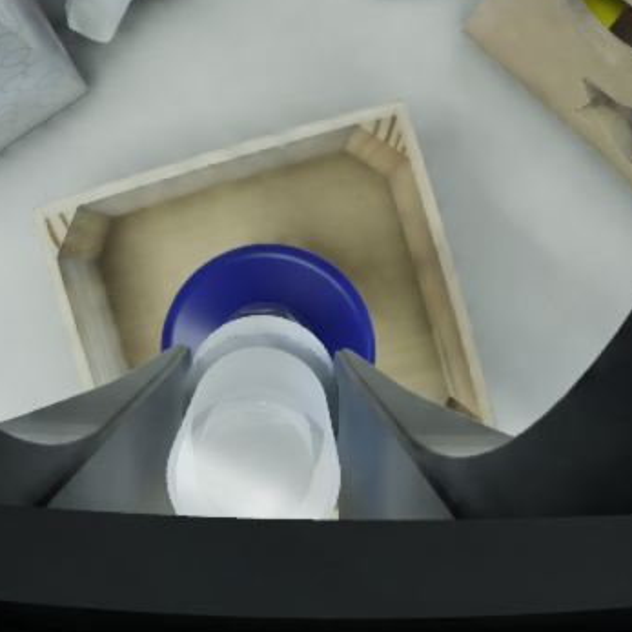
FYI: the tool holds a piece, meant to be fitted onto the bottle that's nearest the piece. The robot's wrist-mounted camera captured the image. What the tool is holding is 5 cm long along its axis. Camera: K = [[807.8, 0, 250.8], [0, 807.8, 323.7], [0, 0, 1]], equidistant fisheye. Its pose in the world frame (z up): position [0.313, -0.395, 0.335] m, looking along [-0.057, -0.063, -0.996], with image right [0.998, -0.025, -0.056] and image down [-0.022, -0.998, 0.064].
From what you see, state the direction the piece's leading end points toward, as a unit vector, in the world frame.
[-0.02, 0.09, -1.00]

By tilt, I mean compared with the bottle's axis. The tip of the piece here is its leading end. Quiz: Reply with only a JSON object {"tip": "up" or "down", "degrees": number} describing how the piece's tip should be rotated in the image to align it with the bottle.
{"tip": "down", "degrees": 4.9}

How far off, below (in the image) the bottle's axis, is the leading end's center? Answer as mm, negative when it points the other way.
2.9

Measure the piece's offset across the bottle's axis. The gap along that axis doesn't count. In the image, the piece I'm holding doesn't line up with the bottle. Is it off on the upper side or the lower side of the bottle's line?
lower

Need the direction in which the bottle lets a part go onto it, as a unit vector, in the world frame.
[0.00, 0.00, -1.00]

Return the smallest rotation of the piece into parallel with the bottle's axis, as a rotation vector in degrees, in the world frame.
[-5, -1, 0]

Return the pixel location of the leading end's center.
(262, 389)

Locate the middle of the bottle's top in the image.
(263, 362)

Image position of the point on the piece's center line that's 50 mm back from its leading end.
(252, 482)

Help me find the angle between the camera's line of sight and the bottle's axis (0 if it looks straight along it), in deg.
6.8°

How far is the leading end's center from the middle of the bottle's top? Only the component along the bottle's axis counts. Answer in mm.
Hard to tell from nearly end-on: probably 9 to 27 mm. A look from the side would settle it.

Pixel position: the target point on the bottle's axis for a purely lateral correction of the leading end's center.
(259, 374)

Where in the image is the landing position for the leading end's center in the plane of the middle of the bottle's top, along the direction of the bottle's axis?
(266, 376)

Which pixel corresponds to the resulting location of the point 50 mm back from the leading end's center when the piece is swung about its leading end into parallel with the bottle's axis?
(244, 449)
